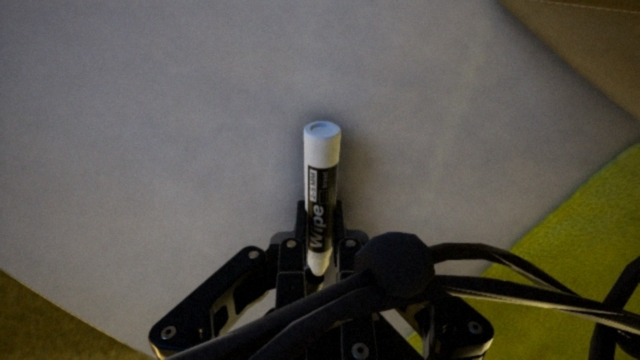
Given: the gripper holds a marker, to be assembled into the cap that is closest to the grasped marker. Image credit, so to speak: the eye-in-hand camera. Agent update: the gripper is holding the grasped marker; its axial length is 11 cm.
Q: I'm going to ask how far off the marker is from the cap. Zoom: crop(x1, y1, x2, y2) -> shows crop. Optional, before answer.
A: crop(270, 220, 370, 320)
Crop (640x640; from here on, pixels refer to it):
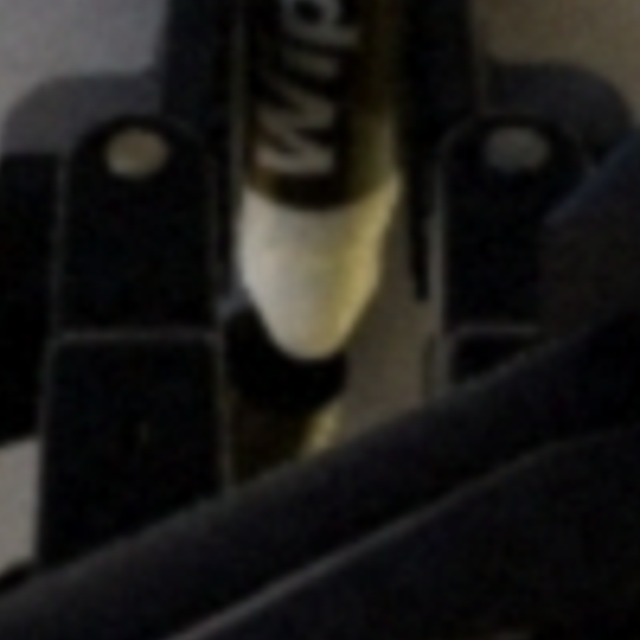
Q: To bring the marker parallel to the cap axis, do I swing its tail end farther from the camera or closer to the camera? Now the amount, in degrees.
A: 10 degrees farther
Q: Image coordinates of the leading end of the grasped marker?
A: [308, 327]
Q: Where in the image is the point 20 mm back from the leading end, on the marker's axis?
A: [312, 202]
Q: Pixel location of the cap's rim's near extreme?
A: [262, 406]
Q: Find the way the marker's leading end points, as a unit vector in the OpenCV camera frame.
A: [-0.02, 0.81, 0.59]
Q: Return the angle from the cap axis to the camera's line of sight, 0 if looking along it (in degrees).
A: 45
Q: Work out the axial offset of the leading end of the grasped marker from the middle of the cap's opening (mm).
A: 3.1
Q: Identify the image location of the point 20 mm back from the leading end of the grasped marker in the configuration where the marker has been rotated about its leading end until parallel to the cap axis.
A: [365, 195]
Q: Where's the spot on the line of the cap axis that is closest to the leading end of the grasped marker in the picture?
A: [290, 339]
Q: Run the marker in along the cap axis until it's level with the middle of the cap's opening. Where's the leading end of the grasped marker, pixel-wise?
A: [300, 347]
